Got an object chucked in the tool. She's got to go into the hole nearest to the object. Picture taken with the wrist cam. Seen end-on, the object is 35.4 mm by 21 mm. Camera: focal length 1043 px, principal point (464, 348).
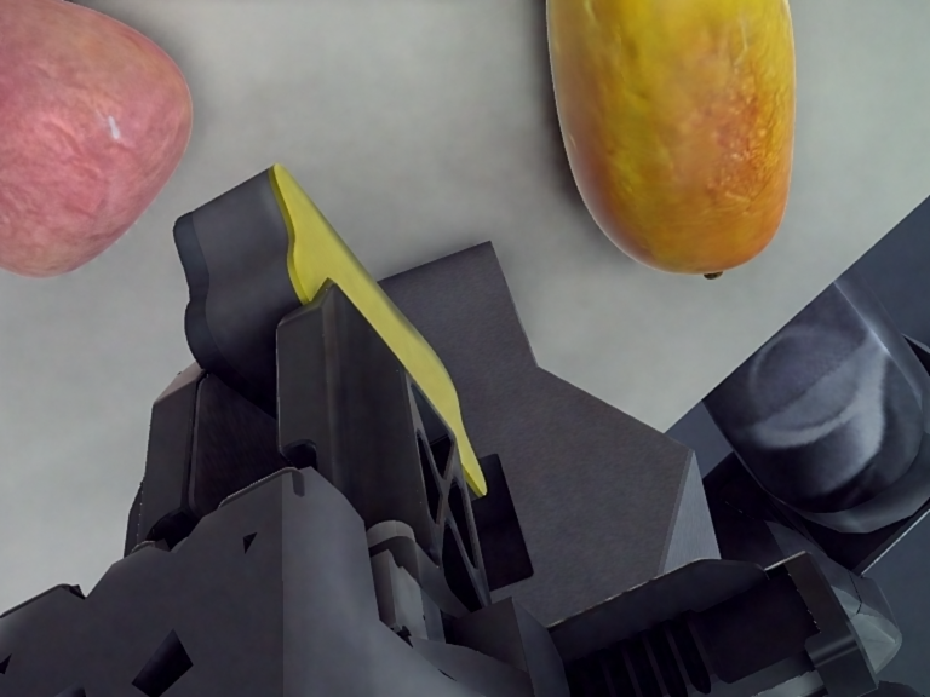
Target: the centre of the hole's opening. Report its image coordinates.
(464, 527)
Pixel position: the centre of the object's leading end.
(426, 456)
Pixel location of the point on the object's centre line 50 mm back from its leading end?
(296, 318)
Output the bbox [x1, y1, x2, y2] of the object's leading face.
[369, 379, 491, 538]
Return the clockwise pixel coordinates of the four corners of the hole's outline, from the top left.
(404, 483), (499, 450), (535, 577), (426, 614)
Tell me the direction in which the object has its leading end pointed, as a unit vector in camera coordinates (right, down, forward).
[0.40, 0.53, 0.75]
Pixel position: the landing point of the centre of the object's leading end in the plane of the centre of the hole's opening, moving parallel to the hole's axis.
(454, 513)
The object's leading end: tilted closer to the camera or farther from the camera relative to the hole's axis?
farther
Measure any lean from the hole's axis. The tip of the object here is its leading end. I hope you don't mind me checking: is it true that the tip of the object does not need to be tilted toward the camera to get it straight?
No
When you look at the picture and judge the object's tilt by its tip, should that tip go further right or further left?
The tip should go further left.
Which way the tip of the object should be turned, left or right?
It should be turned to the left.
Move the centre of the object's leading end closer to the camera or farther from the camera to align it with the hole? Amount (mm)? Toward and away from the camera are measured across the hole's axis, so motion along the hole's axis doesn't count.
closer, 4.7 mm
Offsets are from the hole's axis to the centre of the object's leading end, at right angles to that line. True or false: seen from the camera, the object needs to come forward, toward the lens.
True
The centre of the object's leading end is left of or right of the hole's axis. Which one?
left
